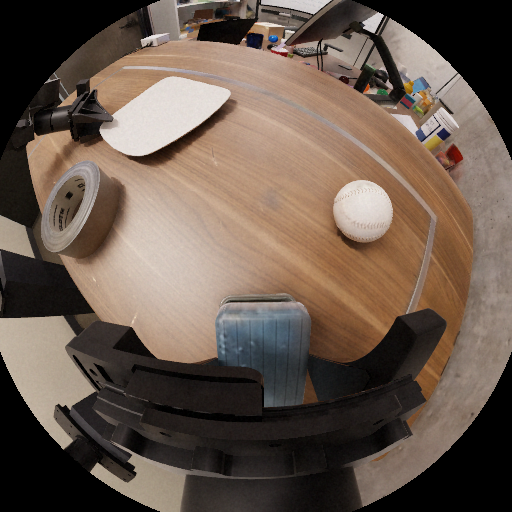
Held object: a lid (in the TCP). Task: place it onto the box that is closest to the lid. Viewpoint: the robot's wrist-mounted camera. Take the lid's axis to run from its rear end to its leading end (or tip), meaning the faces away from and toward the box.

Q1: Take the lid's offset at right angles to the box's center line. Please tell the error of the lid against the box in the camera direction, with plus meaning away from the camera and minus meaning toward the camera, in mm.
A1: +4.3 mm
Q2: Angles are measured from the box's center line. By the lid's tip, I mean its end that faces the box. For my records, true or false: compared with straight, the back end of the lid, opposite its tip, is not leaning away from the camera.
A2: False
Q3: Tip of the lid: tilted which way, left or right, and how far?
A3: 7.6° to the right
